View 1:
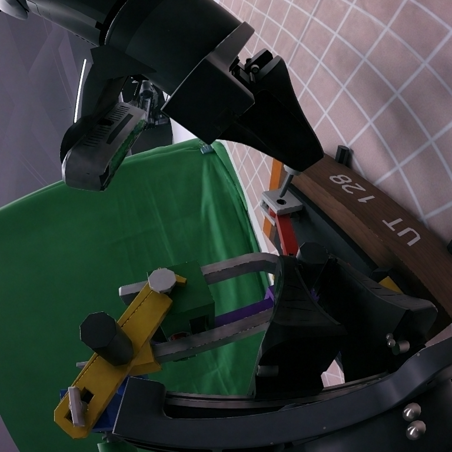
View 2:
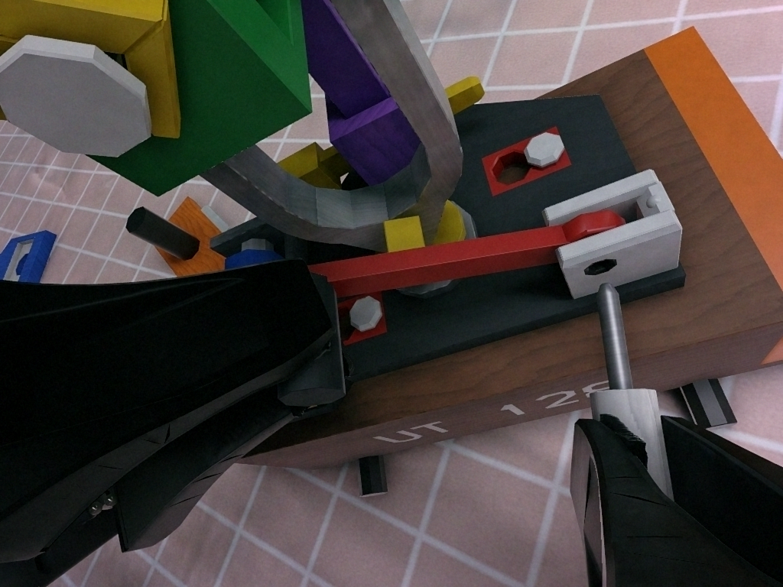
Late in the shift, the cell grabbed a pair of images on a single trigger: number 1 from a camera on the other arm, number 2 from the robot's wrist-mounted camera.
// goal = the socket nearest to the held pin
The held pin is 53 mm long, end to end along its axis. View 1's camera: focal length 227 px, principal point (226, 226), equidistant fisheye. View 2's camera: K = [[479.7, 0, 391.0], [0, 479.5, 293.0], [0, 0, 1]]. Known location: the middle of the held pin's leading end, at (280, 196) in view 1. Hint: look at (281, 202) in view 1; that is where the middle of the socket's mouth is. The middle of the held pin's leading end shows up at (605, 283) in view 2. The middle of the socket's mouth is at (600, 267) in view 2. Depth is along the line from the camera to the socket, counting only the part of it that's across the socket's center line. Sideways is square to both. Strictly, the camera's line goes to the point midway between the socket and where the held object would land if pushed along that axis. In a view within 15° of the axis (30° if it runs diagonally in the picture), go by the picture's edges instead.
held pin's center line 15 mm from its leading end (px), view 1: (287, 182)
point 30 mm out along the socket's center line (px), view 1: (287, 168)
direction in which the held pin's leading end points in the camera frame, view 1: [-0.19, 0.65, 0.73]
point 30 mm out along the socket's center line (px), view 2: (644, 379)
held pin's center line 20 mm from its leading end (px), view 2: (617, 364)
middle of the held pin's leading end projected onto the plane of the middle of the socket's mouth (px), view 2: (598, 264)
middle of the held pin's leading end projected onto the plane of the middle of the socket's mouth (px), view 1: (279, 202)
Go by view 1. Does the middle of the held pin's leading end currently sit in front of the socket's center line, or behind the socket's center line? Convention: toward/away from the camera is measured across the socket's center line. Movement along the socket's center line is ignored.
in front
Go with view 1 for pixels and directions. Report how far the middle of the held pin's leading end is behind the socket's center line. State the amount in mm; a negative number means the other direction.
-1.7
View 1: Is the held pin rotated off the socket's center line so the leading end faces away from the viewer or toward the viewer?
away
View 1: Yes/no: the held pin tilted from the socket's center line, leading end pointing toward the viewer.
no
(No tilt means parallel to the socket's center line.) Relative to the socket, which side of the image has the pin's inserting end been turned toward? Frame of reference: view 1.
Left
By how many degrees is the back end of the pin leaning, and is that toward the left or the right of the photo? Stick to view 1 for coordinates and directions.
12°, toward the right.
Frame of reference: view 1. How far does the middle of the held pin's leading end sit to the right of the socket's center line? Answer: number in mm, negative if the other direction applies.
-1.6
